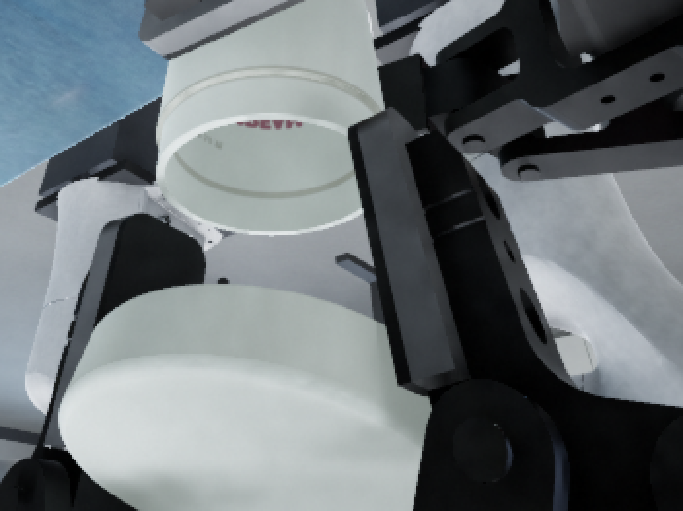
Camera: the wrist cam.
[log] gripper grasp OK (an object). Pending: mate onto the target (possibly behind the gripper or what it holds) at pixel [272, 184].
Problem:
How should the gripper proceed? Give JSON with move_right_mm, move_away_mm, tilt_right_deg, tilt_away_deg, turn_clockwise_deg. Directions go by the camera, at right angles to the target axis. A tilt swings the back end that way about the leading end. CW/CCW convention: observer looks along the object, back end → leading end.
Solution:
{"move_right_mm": 0.0, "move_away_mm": 8.1, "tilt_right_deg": 9, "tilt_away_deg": 13, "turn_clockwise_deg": 0}

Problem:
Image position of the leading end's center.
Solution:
(269, 399)

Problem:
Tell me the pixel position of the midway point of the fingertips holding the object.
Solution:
(265, 207)

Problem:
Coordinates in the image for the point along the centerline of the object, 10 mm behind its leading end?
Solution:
(255, 478)

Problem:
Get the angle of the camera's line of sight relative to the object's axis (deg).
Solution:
65°

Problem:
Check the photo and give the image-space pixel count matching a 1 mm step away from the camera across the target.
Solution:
2.7

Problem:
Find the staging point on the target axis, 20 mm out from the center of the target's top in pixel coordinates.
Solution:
(270, 285)

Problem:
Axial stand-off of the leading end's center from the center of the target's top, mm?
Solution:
40 mm

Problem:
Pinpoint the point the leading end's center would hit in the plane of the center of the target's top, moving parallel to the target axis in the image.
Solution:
(272, 161)

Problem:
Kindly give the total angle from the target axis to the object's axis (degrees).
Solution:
16°
